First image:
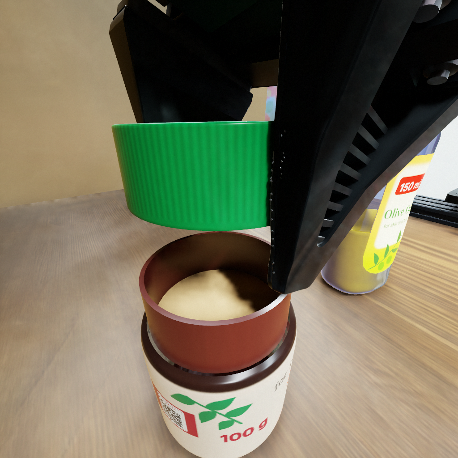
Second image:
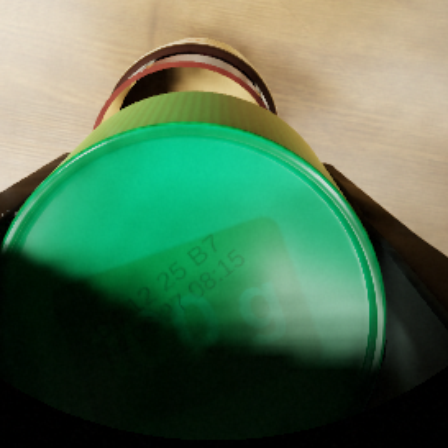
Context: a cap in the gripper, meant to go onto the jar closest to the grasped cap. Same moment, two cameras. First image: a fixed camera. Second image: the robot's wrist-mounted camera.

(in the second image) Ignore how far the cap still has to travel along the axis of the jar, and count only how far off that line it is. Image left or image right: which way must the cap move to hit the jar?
Image left
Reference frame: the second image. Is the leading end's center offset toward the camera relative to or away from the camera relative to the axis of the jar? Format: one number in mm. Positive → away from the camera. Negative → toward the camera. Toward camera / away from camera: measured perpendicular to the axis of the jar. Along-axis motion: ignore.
7
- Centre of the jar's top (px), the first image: (217, 263)
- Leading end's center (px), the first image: (222, 193)
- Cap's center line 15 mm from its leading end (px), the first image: (221, 151)
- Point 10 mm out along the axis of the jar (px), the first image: (216, 242)
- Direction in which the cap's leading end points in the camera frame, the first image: [0.02, 0.90, 0.43]
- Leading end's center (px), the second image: (194, 234)
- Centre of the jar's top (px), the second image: (184, 156)
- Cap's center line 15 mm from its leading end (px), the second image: (190, 282)
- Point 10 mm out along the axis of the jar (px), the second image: (181, 170)
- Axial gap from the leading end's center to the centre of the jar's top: 27 mm
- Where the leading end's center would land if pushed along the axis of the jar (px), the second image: (200, 183)
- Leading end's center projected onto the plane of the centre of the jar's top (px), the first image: (224, 252)
